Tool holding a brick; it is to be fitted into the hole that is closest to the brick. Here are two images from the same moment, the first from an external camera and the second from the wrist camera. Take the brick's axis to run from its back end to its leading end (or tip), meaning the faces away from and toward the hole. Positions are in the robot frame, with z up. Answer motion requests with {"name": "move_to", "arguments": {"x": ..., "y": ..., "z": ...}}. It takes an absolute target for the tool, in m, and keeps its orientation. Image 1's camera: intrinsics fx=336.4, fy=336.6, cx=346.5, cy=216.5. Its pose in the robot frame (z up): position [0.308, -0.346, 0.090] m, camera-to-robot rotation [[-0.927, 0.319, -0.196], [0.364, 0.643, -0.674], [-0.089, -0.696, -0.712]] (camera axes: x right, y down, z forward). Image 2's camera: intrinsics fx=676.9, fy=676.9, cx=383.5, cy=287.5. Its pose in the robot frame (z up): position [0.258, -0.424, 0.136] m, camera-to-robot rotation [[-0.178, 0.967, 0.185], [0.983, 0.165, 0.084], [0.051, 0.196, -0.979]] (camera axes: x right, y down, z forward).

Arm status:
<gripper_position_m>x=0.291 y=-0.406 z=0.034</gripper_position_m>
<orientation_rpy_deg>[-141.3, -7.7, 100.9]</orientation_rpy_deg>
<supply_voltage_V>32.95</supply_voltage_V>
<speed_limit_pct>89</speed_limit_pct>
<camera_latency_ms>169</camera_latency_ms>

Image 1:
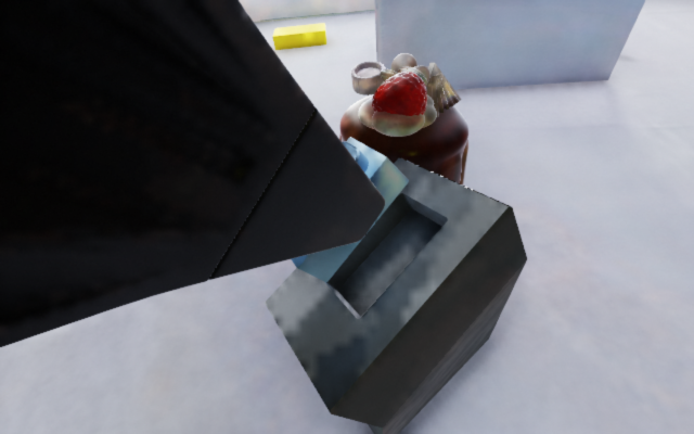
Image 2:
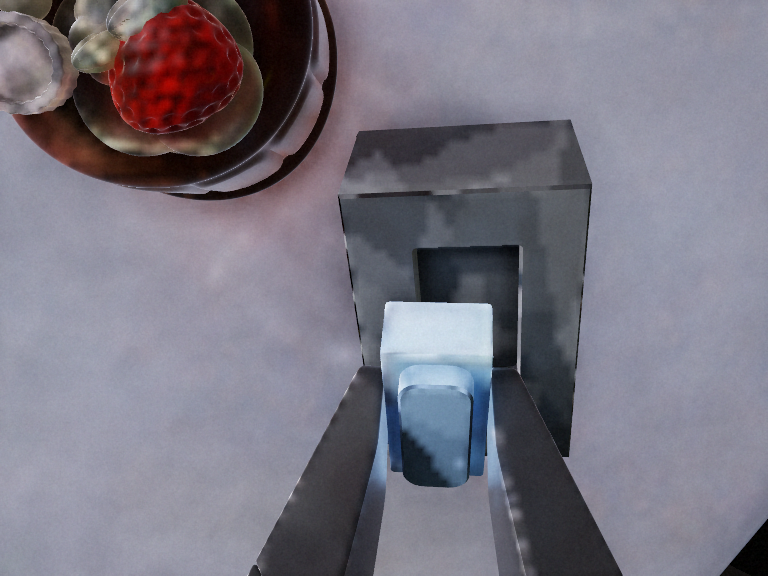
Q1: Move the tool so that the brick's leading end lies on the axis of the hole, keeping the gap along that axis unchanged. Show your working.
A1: Now at x=0.291 y=-0.406 z=0.034
Move by x=-0.001 y=0.005 z=0.001
x: 0.291 - 0.001 = 0.290
y: -0.406 + 0.005 = -0.401
z: 0.034 + 0.001 = 0.035
Answer: {"name": "move_to", "arguments": {"x": 0.290, "y": -0.401, "z": 0.035}}
